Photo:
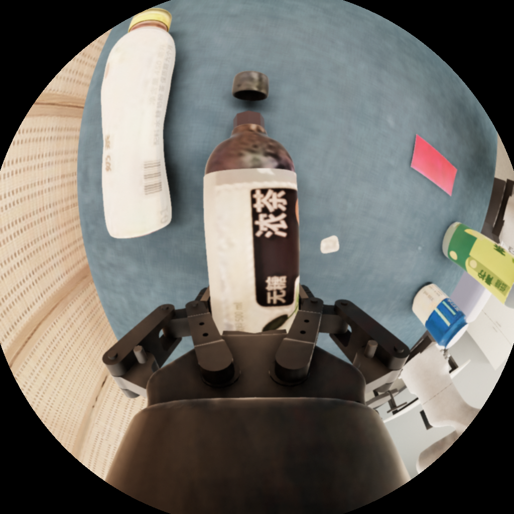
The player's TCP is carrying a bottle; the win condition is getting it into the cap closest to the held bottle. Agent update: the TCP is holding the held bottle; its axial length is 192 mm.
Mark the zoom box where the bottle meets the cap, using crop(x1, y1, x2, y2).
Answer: crop(150, 40, 330, 220)
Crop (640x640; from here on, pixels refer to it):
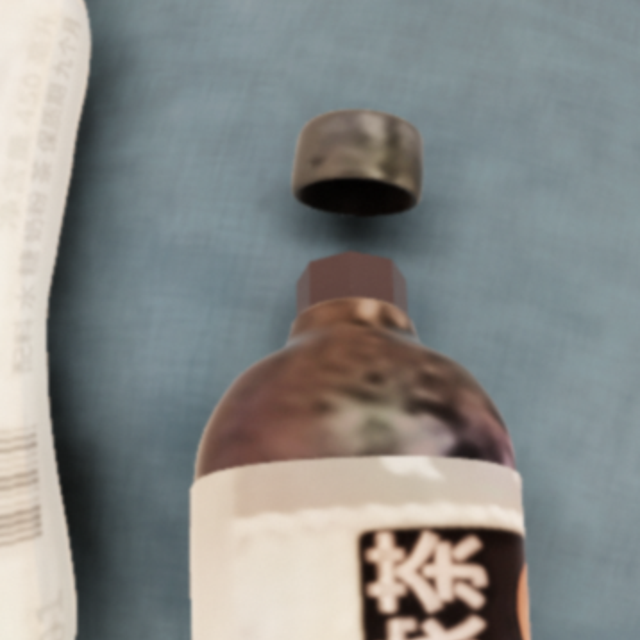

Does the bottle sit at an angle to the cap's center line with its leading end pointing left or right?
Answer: Left

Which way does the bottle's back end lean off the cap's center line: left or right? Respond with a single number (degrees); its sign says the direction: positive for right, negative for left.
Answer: 5
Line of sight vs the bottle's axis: 56°

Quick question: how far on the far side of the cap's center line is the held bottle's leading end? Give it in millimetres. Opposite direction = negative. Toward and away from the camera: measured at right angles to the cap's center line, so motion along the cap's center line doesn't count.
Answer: -0.4
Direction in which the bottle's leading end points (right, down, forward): [-0.03, -0.99, -0.15]

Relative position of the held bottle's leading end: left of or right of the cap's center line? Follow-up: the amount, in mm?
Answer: 0.6 mm right

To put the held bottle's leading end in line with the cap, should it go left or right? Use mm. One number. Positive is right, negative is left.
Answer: -0.6
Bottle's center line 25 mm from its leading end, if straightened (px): [342, 387]
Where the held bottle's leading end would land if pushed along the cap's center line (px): [358, 197]

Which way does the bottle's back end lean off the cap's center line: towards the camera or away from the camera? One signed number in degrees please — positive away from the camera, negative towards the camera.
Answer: -19

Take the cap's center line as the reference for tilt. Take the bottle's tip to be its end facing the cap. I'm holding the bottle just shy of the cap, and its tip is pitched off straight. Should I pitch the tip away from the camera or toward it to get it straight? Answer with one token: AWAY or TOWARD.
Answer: TOWARD
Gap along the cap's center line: 20.8 mm
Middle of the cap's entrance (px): [355, 197]
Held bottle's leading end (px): [351, 280]
